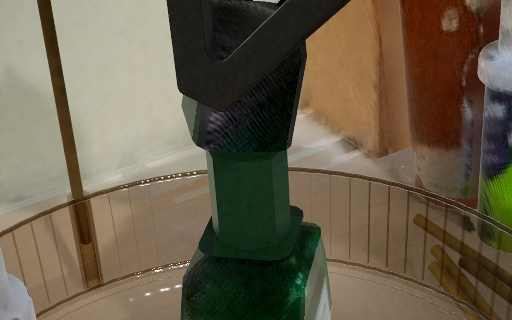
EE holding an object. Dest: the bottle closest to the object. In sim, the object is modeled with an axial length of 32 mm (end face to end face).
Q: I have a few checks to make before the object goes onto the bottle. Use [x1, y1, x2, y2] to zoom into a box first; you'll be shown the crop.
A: [110, 0, 320, 210]
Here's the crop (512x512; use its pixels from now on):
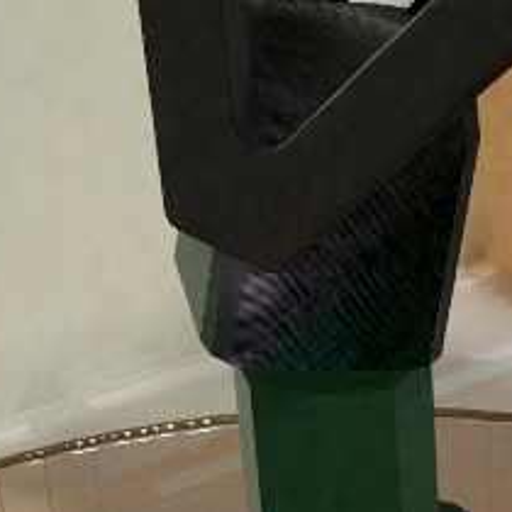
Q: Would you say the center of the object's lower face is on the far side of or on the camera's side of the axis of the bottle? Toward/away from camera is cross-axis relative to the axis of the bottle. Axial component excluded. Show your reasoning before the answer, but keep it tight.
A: Leading end at [305, 299], bottle at [330, 351]
Gap along the axis ≈ 6.5 mm
Pushed straight on, it lands at [309, 347]
Its miss has a component of 5.7 px away from the camera
Scale that way ≈ 4.07 px/mm
Offset = 5.7 / 4.07 = 1.4 mm
Answer: far side
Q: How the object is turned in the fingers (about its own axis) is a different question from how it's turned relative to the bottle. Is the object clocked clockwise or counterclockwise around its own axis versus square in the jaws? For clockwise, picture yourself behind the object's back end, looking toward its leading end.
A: counterclockwise
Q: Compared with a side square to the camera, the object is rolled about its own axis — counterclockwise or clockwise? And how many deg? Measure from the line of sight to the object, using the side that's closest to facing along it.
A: 17° counterclockwise
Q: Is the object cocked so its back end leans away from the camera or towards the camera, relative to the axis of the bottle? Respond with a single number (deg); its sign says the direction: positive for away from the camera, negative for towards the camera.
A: -4
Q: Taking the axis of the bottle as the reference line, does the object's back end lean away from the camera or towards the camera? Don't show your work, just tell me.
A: towards
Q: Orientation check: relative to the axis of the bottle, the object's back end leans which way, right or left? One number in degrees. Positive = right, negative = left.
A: +12
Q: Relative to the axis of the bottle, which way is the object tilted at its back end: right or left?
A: right
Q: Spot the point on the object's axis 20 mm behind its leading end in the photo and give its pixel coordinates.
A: [330, 150]
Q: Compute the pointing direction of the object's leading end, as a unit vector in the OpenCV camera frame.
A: [-0.15, 0.83, 0.54]
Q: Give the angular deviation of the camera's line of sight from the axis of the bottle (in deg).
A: 61
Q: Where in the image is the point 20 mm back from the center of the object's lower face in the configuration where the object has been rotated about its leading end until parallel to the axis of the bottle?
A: [293, 145]
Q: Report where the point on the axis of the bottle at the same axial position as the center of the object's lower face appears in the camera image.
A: [327, 303]
